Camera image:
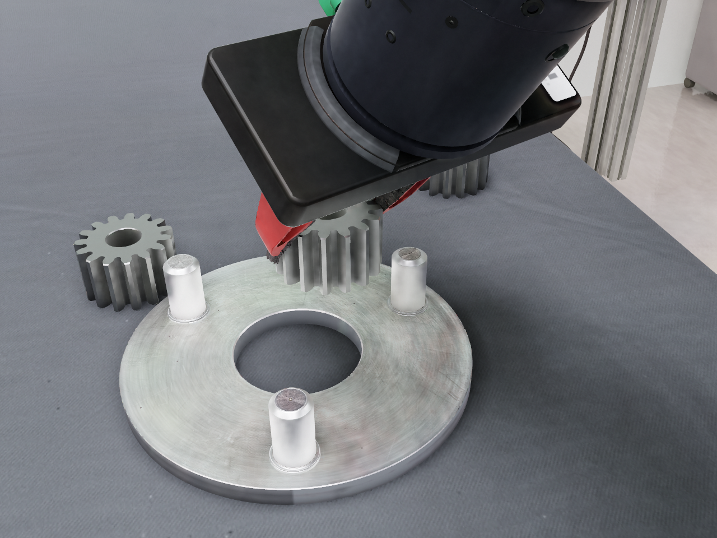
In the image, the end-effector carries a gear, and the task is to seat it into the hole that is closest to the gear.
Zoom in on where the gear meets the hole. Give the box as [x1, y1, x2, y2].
[190, 170, 510, 490]
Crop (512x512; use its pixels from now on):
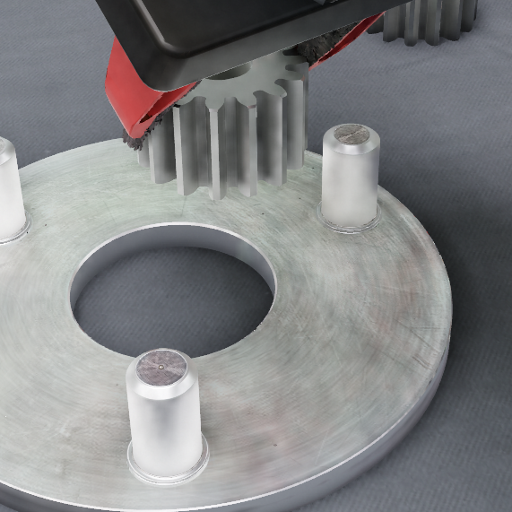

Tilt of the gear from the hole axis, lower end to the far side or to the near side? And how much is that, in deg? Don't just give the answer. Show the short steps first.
Lower end at [222, 151]
20 mm back along its center line: [220, 82]
If it were straight, that would be at [220, 82]
The difference has a component of 0.5 px to the far side
At about 2.18 px/mm, that's 0.5 / 2.18 = 0.2 mm
Its top leans asin(0.2 / 20) = 1° that way, so its lower end points to the near side
So: Near side, 1°

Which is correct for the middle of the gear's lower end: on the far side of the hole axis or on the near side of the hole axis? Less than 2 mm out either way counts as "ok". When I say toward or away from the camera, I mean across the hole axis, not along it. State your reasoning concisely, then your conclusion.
Lower end at [222, 151], hole at [172, 286]
Gap along the axis ≈ 25.8 mm
Pushed straight in, it lands at [225, 232]
Its miss has a component of 51.5 px to the far side
Scale that way ≈ 2.52 px/mm
Offset = 51.5 / 2.52 = 20.4 mm
So: Far side

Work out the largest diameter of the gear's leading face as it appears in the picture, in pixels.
169 px

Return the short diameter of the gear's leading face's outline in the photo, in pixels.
95 px

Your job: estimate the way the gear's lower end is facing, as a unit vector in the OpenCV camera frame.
[0.00, 0.83, 0.56]

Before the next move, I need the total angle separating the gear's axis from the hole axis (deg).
1°
